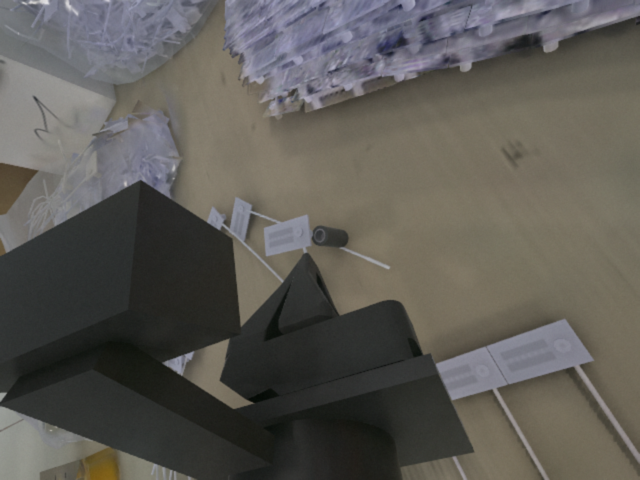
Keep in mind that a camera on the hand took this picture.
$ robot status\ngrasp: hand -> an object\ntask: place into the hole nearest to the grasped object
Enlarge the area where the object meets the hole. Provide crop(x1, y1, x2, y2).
crop(270, 180, 370, 280)
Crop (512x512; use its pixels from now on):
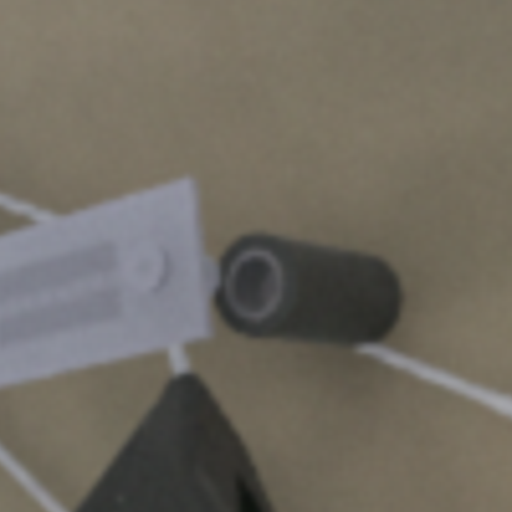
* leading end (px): (201, 278)
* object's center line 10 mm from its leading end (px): (153, 269)
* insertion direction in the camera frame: [0.57, 0.07, 0.82]
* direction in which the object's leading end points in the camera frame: [0.57, 0.10, 0.82]
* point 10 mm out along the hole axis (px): (210, 278)
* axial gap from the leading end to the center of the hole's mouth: 11.5 mm
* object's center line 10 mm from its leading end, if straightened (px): (153, 271)
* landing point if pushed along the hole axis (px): (251, 286)
